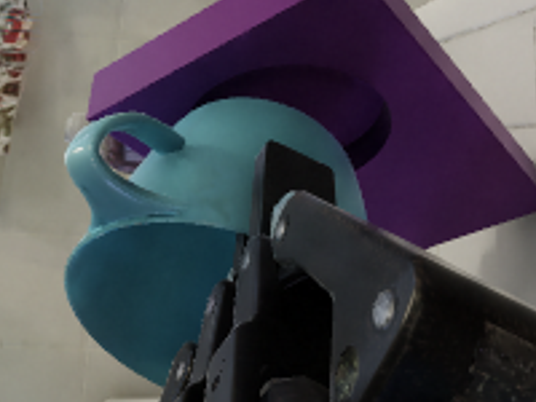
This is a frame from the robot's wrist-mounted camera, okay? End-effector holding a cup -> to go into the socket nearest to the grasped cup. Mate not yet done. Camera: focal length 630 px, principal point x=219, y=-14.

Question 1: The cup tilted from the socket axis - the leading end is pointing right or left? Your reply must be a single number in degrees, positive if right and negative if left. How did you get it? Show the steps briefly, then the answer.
Leading end at x=261, y=160
30 mm back along its center line: x=244, y=228
If it were straight, that would be at x=267, y=236
The difference has a component of 21.5 px left
At about 2.98 px/mm, that's 21.5 / 2.98 = 7.2 mm
Its tail end leans asin(7.2 / 30) = 14° that way, so its leading end points right
Final answer: 14

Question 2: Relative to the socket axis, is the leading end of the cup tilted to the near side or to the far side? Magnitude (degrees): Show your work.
If it were straight, the cup would be seen about 57° from end-on
It's seen about 49° from end-on
Its tail end leans 57 - 49 = 8° to the near side, so its leading end points to the far side
Final answer: Far side, 8 degrees

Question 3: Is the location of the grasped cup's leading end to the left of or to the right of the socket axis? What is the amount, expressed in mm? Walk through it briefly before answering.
Leading end at x=261, y=160, socket at x=287, y=133
Gap along the axis ≈ 11.5 mm
Pushed straight in, it lands at x=259, y=134
Its miss has a component of 27.8 px left
Scale that way ≈ 2.59 px/mm
Offset = 27.8 / 2.59 = 10.7 mm
Final answer: Left, 10.7 mm
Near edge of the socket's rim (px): x=281, y=64
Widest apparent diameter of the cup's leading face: 176 px
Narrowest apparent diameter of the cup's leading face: 116 px
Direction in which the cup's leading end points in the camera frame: [0.24, -0.54, 0.81]
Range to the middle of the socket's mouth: 25.2 cm
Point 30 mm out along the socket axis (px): x=295, y=204
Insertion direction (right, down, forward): [-0.02, -0.66, 0.76]
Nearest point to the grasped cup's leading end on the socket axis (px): x=290, y=159
